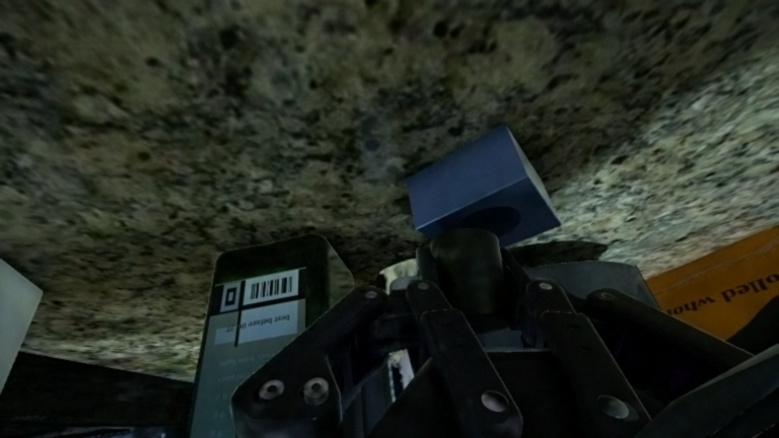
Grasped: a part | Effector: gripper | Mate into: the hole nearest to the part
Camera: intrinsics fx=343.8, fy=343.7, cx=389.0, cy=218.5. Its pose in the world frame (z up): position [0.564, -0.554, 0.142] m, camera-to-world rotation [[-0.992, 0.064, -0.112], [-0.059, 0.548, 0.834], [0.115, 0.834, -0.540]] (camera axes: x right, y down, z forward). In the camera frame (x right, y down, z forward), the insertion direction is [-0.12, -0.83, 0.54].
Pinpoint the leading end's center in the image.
[463, 244]
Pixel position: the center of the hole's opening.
[487, 225]
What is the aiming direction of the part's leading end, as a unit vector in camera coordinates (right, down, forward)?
[0.02, -0.86, 0.52]
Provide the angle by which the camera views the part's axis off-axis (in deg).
63°
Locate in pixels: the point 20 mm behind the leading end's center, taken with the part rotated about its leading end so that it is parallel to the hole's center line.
[474, 284]
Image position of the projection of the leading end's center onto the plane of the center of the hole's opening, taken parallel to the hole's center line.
[460, 230]
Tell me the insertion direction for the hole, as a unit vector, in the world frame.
[0.00, 0.00, -1.00]
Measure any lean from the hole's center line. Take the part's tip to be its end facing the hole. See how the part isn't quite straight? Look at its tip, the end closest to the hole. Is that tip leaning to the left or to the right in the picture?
Right
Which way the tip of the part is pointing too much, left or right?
It points too much to the right.
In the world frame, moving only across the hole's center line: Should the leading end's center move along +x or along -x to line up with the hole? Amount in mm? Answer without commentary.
-x, 12.9 mm
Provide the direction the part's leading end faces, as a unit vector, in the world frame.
[-0.13, -0.04, -0.99]
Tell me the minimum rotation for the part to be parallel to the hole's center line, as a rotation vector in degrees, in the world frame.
[2, -7, 0]
